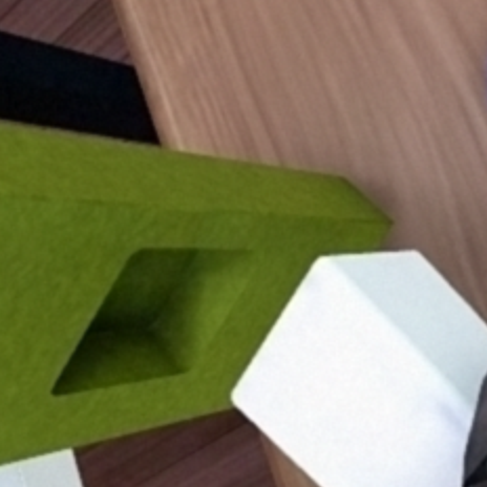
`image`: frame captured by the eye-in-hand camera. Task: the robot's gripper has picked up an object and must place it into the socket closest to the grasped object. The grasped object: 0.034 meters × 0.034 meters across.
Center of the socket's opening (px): (166, 317)
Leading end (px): (327, 317)
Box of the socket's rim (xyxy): [46, 247, 269, 398]
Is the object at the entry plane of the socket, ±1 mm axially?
No
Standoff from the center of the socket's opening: 24.4 mm
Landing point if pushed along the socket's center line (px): (251, 240)
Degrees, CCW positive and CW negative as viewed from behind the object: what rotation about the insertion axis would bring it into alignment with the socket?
-2°
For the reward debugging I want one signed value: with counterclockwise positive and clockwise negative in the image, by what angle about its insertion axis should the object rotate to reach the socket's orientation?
-2°
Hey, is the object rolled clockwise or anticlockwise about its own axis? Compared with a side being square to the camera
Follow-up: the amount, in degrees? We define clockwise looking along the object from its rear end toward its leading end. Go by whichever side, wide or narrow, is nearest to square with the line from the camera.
Anticlockwise, 30 deg
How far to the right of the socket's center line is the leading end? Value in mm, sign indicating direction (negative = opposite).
22.3
